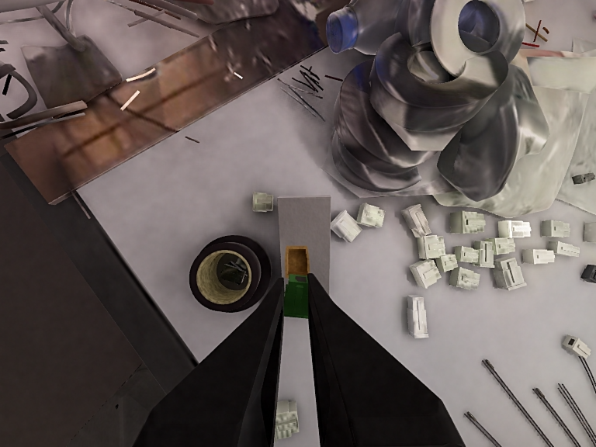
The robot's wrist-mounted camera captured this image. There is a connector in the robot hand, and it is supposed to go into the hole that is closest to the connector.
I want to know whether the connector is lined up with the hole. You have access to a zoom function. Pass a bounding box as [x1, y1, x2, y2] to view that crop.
[260, 230, 360, 330]
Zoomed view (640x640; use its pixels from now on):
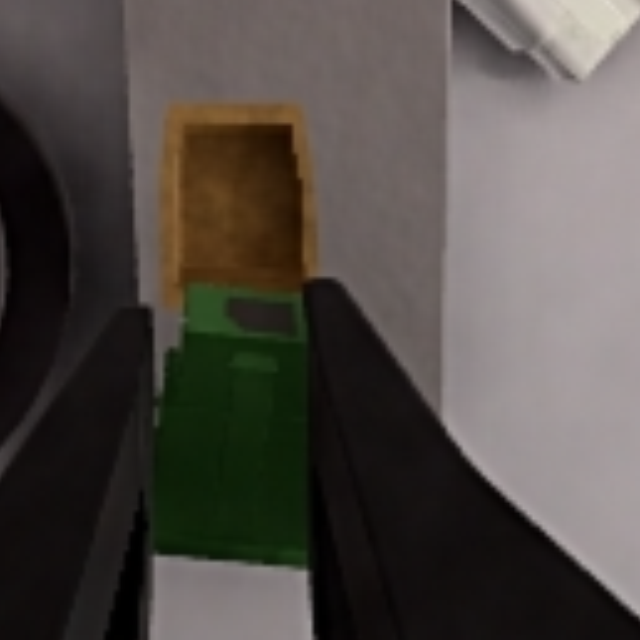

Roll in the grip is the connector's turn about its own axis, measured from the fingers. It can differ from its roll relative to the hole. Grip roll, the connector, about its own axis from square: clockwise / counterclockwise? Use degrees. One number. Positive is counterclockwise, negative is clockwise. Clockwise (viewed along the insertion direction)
-8

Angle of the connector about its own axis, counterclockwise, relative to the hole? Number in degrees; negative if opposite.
-9

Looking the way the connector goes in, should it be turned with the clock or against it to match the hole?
Against it
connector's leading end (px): [240, 389]
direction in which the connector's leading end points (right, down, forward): [-0.01, -0.28, 0.96]
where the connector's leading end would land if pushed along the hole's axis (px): [264, 209]
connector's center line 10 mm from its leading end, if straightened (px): [230, 460]
